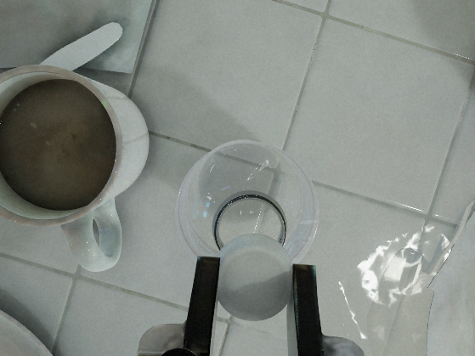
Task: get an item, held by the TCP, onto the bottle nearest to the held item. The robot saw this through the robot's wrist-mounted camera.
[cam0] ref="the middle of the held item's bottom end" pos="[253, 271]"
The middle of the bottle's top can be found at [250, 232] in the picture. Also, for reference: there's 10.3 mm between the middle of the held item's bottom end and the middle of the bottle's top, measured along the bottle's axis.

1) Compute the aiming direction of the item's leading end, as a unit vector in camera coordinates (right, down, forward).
[-0.01, -0.10, 0.99]

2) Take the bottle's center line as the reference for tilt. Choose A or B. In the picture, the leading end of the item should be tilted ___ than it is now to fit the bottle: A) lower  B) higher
A

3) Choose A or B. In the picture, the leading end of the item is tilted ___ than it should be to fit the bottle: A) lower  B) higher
B

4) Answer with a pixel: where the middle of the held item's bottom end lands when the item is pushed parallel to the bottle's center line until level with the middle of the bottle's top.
[252, 263]

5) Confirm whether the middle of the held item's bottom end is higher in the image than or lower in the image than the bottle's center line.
Lower

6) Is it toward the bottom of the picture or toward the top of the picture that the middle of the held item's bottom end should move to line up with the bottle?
Up

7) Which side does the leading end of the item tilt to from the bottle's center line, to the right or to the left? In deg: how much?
0°

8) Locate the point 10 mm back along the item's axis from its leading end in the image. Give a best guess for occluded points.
[253, 280]

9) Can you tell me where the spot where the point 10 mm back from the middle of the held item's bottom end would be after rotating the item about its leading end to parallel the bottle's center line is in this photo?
[254, 279]

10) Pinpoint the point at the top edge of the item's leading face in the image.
[253, 232]

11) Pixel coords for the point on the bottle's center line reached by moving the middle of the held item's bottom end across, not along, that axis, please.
[251, 238]
